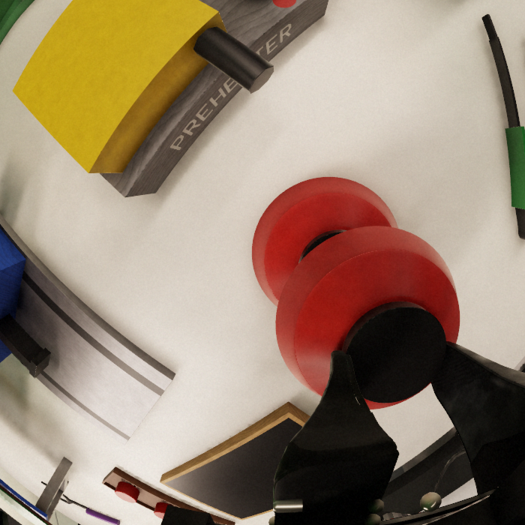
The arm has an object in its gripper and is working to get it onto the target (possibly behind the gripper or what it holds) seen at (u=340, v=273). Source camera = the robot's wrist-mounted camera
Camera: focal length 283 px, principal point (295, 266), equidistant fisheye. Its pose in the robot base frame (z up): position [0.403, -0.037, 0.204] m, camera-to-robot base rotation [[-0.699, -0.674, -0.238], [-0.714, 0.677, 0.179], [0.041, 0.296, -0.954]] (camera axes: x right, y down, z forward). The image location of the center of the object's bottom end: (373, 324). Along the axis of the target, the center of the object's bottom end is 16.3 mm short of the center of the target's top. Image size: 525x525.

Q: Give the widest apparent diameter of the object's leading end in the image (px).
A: 189 px

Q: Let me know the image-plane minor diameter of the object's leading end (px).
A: 169 px

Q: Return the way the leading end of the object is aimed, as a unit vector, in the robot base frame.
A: [-0.12, 0.07, -0.99]

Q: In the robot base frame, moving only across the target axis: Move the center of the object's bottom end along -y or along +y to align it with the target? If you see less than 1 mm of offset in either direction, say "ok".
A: -y

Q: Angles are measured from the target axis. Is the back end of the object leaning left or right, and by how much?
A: Left, 2°

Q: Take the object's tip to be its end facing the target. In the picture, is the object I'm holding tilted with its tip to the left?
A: No

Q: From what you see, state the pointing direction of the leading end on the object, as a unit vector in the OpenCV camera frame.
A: [-0.01, -0.17, 0.99]

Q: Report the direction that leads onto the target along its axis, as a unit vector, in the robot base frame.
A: [0.00, 0.00, -1.00]

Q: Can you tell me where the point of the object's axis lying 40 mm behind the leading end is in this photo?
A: (398, 359)

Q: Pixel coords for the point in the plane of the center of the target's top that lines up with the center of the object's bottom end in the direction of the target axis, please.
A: (365, 311)

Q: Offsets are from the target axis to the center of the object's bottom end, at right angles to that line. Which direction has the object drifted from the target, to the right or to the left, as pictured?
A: It has drifted to the right.

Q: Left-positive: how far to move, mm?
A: 16.9 mm

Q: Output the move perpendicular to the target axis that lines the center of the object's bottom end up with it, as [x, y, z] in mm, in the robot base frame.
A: [29.2, -4.9, 0.0]

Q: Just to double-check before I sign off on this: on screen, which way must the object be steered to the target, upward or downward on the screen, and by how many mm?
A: Upward, 24.2 mm

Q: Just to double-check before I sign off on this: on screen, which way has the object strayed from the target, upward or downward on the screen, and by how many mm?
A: Downward, 24.2 mm

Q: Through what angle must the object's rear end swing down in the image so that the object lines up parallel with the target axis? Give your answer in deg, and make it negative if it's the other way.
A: 7

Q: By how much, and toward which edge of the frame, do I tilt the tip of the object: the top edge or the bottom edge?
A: 7° toward the top edge
